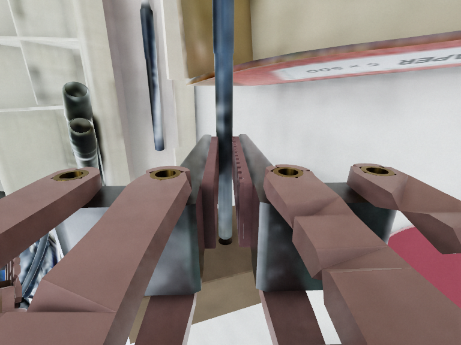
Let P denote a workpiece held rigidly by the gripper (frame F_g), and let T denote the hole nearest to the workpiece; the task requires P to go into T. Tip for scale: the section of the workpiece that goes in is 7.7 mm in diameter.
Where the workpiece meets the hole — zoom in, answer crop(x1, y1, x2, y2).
crop(160, 180, 260, 280)
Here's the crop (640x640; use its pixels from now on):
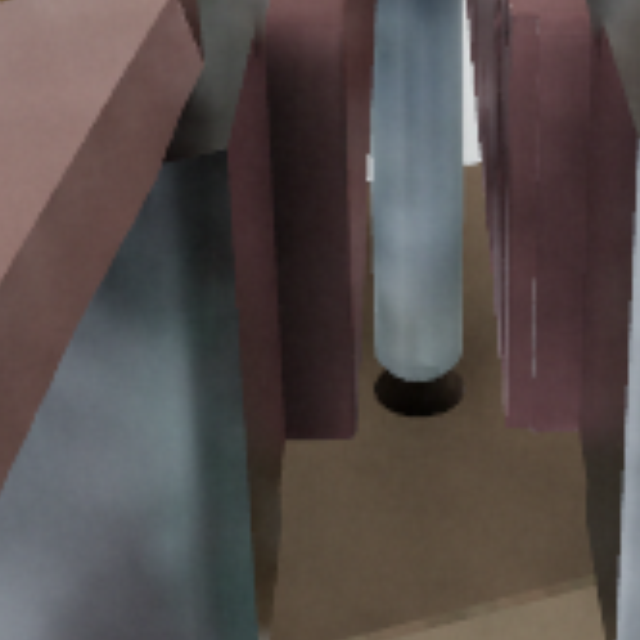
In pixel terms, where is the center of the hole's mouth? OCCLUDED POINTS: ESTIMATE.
[419, 388]
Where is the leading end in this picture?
[419, 358]
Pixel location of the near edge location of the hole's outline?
[419, 417]
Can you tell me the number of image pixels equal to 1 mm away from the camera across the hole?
6.7
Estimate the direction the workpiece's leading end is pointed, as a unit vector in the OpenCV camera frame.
[0.00, 0.91, 0.42]
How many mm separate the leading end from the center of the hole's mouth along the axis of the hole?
5.0 mm
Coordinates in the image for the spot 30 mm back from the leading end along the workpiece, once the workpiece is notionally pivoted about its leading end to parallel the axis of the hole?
[420, 51]
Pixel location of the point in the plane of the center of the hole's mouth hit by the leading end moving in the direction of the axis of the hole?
[418, 405]
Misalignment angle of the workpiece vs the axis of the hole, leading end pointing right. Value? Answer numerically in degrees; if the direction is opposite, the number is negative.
1
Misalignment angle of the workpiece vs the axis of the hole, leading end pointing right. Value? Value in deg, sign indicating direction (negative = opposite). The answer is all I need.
1
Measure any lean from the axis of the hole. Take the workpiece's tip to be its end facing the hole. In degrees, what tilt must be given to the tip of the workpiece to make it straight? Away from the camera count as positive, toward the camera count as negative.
-4°
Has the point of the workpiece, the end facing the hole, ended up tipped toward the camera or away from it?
Away from it
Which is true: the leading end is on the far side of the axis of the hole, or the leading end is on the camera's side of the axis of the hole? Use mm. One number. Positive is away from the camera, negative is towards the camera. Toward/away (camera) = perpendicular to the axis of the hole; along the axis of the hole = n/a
-2.5
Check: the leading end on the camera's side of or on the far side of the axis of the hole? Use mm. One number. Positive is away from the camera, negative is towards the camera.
-2.5
